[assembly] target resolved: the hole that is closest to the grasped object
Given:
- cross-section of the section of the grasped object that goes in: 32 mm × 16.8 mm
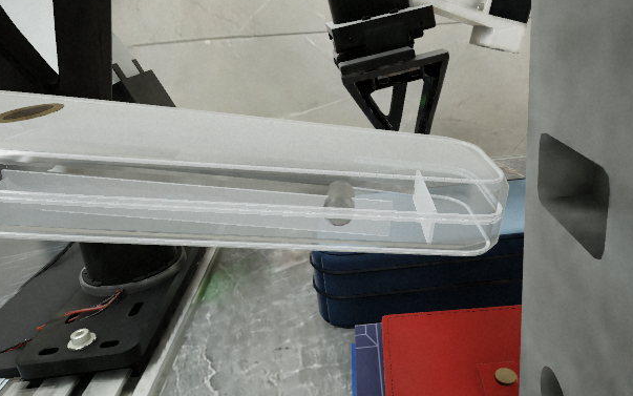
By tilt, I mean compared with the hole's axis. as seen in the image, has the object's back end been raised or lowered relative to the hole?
it's been raised.

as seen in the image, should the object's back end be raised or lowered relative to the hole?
it should be lowered.

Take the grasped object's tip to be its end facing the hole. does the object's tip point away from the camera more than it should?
yes

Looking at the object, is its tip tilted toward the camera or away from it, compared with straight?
away
